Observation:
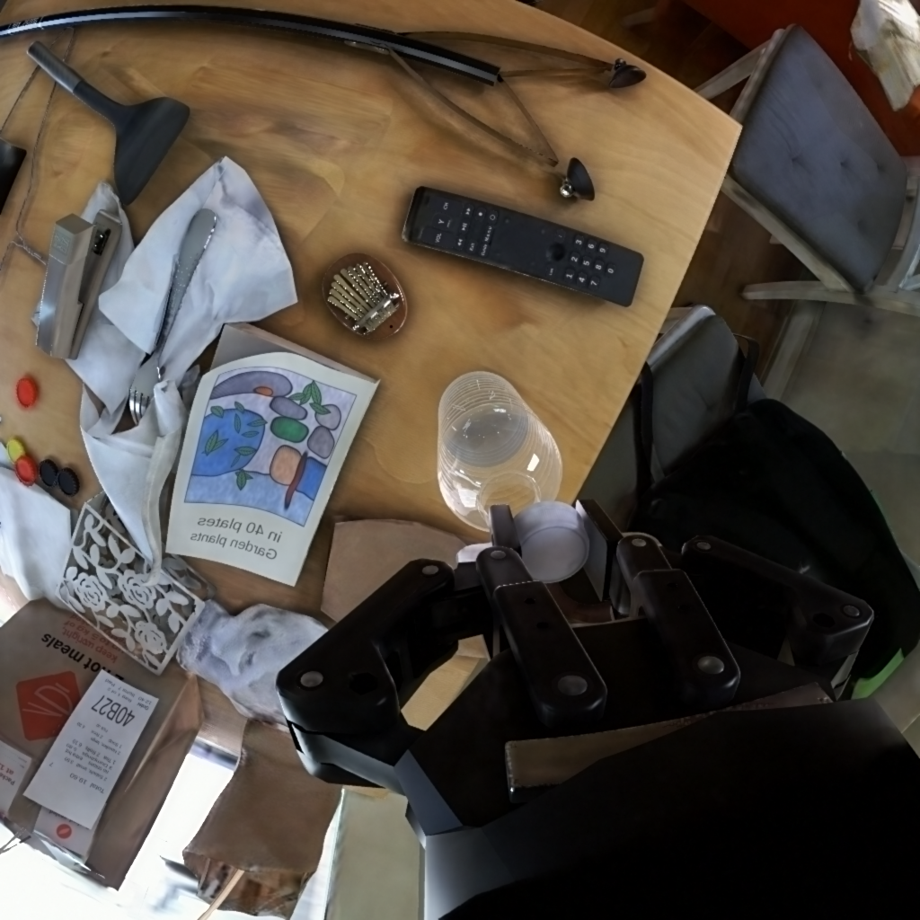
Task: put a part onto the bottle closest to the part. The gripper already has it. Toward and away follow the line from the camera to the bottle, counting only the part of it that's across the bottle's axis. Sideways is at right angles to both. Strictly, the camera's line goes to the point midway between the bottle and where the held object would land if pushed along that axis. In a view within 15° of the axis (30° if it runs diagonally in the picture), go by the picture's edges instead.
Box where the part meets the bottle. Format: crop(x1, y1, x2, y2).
crop(430, 460, 600, 630)
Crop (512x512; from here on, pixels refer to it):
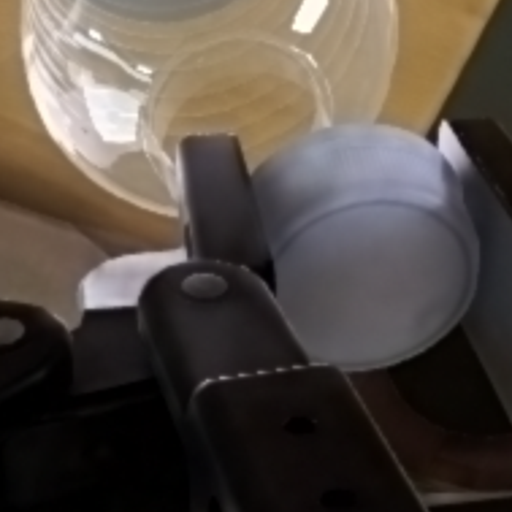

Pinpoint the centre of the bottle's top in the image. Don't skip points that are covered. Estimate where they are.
[239, 125]

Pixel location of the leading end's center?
[347, 223]

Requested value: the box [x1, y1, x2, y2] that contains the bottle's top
[141, 32, 334, 212]

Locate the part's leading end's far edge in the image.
[378, 308]

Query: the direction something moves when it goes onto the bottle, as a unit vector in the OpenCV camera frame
[-0.03, -0.32, 0.95]

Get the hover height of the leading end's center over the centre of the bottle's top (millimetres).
35.6 mm

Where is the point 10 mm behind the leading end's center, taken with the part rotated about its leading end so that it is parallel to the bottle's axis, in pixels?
[364, 265]

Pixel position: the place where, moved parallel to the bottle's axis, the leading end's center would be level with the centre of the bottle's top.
[296, 107]

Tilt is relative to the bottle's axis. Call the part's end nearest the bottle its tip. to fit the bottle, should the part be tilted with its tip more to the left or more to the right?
left

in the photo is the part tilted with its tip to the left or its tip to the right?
right

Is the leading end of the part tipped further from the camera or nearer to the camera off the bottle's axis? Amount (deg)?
nearer, 8 deg
